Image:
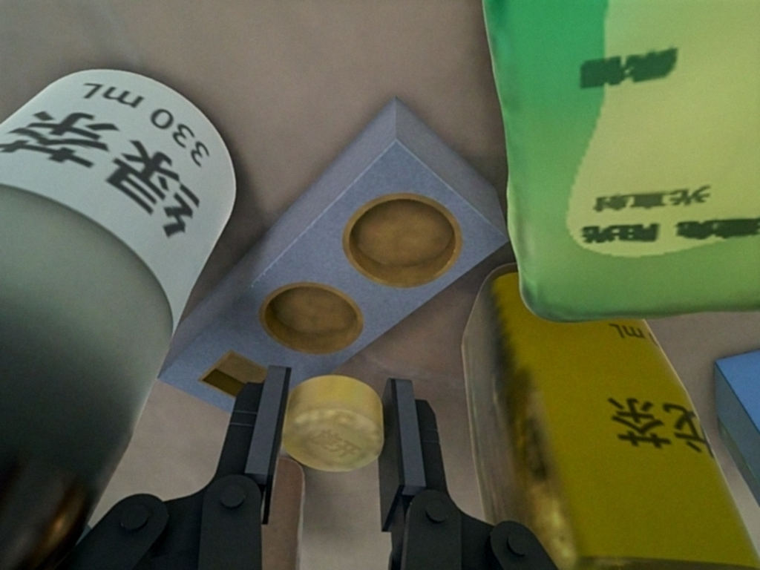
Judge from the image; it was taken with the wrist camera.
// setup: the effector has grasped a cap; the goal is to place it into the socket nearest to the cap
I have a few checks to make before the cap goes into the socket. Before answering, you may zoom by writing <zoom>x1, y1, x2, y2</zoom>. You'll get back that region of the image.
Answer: <zoom>230, 280, 500, 550</zoom>
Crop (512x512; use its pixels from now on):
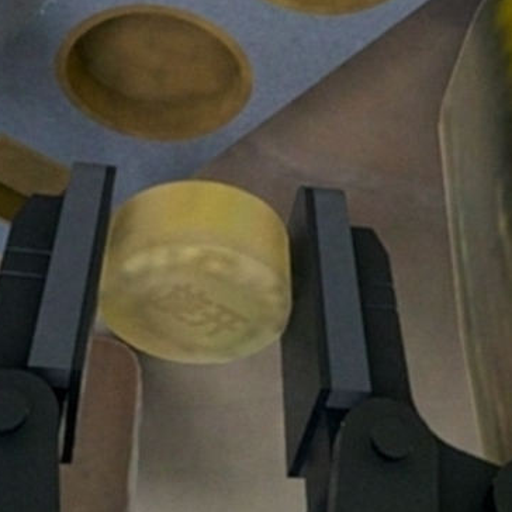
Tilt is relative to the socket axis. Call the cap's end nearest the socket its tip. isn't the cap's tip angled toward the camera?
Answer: no
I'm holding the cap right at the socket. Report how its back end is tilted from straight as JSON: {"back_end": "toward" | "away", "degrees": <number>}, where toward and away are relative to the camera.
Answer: {"back_end": "toward", "degrees": 4}
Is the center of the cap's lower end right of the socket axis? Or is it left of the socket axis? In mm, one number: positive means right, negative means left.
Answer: 11
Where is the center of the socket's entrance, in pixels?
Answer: [154, 77]
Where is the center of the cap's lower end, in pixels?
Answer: [197, 238]
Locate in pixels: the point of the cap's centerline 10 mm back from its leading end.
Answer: [192, 289]
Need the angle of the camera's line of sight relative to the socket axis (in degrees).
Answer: 46
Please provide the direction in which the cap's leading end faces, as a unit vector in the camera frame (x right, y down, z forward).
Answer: [-0.01, -0.60, 0.80]
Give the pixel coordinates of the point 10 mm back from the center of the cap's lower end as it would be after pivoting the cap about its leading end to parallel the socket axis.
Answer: [191, 292]
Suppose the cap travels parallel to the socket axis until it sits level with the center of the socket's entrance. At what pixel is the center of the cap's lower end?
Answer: [213, 84]
